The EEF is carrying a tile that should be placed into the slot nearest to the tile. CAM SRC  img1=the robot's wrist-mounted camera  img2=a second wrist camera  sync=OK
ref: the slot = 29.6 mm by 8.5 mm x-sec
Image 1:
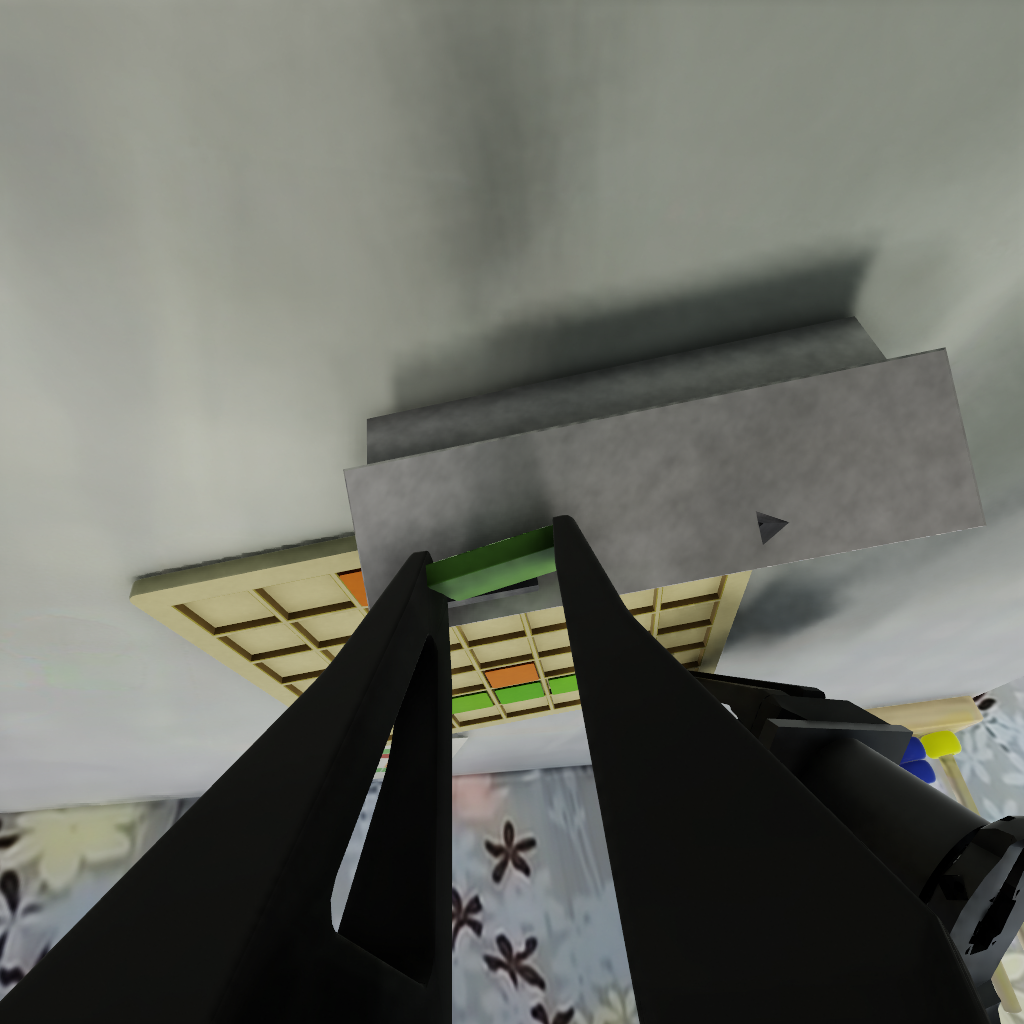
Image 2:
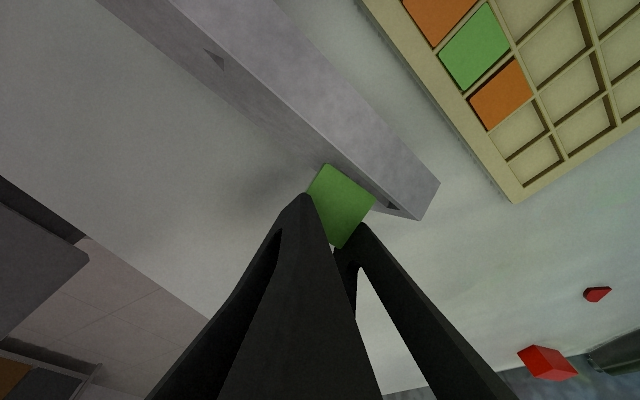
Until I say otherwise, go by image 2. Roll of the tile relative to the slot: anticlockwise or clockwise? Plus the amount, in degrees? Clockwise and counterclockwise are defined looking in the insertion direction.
Anticlockwise, 7°
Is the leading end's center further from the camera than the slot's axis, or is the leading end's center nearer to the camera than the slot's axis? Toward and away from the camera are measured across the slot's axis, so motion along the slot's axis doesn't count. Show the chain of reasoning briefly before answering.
Leading end at (351, 180), slot at (370, 190)
Gap along the axis ≈ 1.9 mm
Pushed straight in, it lands at (354, 176)
Its miss has a component of 3.9 px nearer to the camera
Scale that way ≈ 0.81 px/mm
Offset = 3.9 / 0.81 = 4.8 mm
Final answer: Nearer
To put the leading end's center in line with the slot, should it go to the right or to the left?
Right
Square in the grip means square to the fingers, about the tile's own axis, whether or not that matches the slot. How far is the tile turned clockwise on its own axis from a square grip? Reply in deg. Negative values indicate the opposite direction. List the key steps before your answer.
Across its leading end, its midline runs from (325, 161) to (375, 197)
Square in the fingers, that would run from (326, 161) to (373, 196)
So it's rolled about 9° anticlockwise
Final answer: -9
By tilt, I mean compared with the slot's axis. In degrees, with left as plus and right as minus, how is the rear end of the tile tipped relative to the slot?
+4°
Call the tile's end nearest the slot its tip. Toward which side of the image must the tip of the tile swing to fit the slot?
Left
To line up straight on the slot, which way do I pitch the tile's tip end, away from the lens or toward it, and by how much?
Away from the lens, 13°
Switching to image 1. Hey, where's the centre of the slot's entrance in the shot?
(468, 584)
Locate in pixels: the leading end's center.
(511, 575)
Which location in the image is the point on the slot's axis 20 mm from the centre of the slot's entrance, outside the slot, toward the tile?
(454, 593)
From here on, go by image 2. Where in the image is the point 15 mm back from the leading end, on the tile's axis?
(329, 212)
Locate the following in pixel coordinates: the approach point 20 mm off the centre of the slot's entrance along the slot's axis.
(345, 233)
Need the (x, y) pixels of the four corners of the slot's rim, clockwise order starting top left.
(339, 168), (350, 167), (401, 210), (386, 207)
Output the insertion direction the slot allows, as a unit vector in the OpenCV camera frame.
[0.52, -0.84, 0.14]
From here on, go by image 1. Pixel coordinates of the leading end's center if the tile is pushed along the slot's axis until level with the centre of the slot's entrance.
(511, 574)
